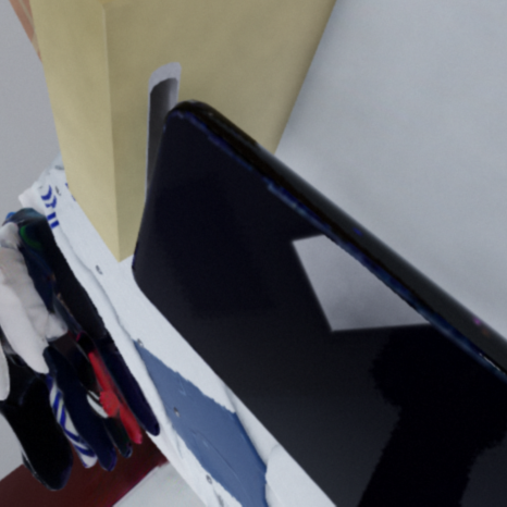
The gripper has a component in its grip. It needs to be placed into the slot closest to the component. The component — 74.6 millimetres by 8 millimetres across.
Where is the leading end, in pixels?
[151, 195]

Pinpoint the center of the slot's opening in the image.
[158, 162]

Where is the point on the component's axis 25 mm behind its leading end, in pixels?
[213, 254]

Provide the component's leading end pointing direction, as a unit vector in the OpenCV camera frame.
[-0.71, -0.59, 0.38]

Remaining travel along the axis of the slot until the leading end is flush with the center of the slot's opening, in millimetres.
14.7 mm

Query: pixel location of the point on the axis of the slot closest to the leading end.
[185, 195]

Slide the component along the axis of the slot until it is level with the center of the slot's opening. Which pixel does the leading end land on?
[124, 159]

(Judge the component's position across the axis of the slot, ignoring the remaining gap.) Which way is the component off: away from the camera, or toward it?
toward

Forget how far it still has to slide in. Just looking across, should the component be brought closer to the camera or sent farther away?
farther away

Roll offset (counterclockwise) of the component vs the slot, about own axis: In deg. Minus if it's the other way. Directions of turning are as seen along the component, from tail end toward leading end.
-13

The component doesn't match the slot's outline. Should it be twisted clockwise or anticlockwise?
anticlockwise

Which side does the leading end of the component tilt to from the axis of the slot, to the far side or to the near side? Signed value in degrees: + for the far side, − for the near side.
2

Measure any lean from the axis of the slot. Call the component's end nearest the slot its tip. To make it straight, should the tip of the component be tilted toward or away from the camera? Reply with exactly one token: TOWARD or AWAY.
TOWARD

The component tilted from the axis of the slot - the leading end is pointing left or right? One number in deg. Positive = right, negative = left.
-7

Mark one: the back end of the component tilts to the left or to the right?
right
